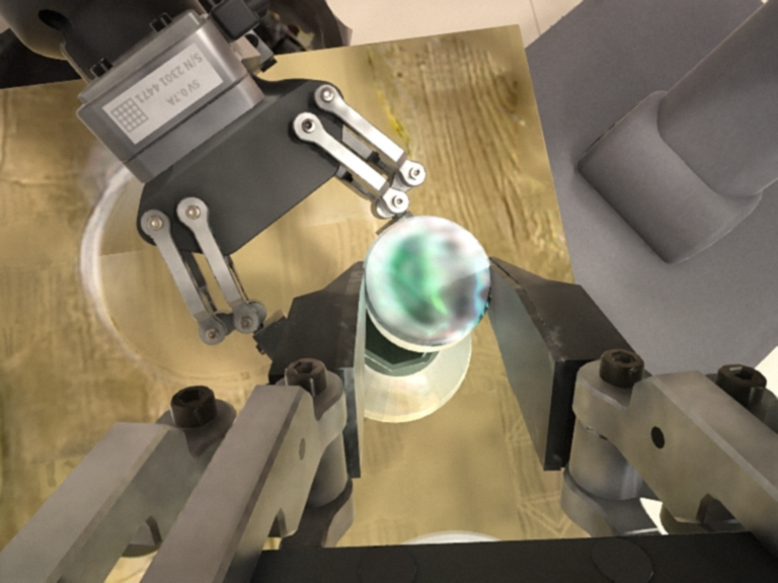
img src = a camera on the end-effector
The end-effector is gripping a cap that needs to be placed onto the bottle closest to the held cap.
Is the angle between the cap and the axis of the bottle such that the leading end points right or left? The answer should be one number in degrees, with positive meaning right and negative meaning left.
1.3
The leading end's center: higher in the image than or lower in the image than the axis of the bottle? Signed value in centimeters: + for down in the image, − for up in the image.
-0.70
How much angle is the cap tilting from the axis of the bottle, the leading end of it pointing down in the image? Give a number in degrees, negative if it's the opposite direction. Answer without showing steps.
3.1
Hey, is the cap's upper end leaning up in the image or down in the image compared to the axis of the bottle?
Up
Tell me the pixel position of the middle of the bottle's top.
(398, 322)
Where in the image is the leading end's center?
(423, 291)
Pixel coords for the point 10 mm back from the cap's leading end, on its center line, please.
(426, 283)
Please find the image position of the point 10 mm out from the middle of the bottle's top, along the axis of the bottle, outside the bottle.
(400, 319)
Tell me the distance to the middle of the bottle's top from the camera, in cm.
14.5 cm
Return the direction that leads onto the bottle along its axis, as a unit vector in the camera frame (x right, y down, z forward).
[-0.03, 0.15, 0.99]
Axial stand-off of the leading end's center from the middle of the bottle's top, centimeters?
Hard to tell when looking along the axis: probably 0.00 to 1.20 cm. A look from the side would help.
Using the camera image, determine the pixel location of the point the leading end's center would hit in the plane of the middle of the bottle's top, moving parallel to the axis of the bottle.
(420, 297)
